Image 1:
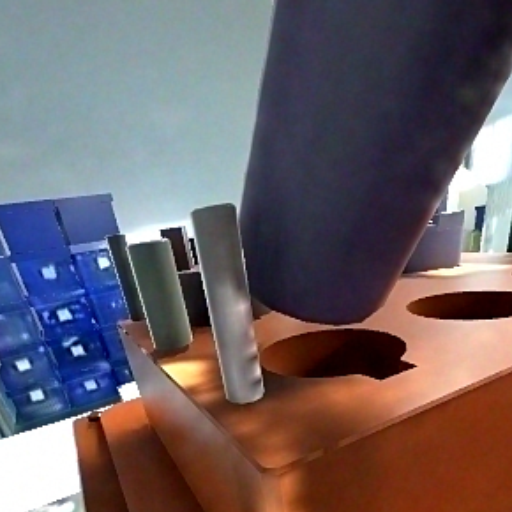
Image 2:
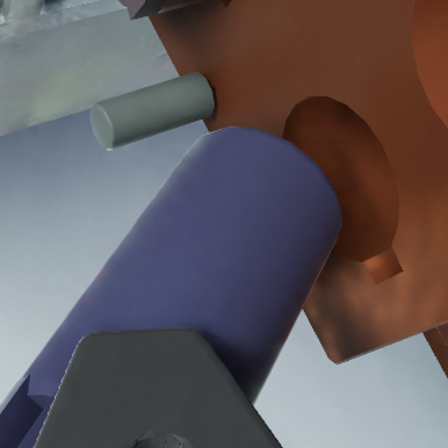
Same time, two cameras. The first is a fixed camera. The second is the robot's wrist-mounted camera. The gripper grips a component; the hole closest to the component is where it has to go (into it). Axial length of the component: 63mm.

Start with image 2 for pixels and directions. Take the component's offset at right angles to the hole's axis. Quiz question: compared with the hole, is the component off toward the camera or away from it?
Away from it
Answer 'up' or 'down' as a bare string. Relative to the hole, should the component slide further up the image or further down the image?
down
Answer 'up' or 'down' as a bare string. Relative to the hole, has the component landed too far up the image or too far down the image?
up
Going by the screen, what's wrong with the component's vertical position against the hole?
It's high
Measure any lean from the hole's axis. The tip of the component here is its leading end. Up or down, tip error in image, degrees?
Up 27°
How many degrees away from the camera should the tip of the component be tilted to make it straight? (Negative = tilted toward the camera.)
-14°
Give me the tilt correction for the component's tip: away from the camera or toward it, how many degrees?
Toward the camera, 14°
